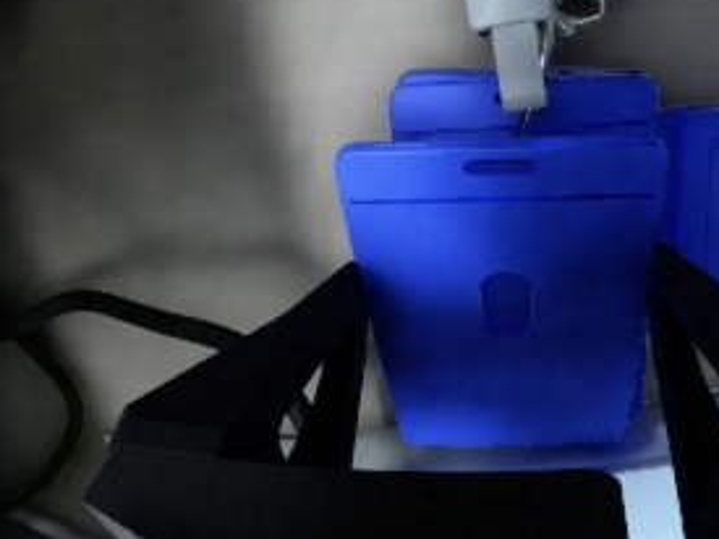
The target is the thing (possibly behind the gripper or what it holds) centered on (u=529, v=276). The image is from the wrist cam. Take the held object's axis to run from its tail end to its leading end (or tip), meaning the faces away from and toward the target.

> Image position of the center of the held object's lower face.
(507, 320)
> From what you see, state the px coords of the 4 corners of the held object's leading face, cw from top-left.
(333, 141), (667, 133), (622, 429), (404, 433)
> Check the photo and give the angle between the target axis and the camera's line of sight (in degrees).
28
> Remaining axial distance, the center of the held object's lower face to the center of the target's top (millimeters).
19.0 mm
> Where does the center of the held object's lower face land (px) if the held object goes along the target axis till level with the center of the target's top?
(507, 284)
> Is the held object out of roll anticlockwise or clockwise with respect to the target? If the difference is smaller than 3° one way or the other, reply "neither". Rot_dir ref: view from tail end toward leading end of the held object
neither
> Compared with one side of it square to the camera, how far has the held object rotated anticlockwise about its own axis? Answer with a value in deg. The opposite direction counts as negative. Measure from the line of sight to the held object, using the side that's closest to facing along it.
+2
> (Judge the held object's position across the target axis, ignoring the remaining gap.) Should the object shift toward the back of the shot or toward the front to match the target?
Toward the front
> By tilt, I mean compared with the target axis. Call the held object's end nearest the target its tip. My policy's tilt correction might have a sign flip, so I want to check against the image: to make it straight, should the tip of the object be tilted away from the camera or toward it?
The tip should be tilted away from the camera.
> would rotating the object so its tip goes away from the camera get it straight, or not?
yes
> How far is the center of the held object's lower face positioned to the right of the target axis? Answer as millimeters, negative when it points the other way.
-6.4
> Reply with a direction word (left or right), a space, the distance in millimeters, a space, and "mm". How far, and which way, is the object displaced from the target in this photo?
left 6.4 mm
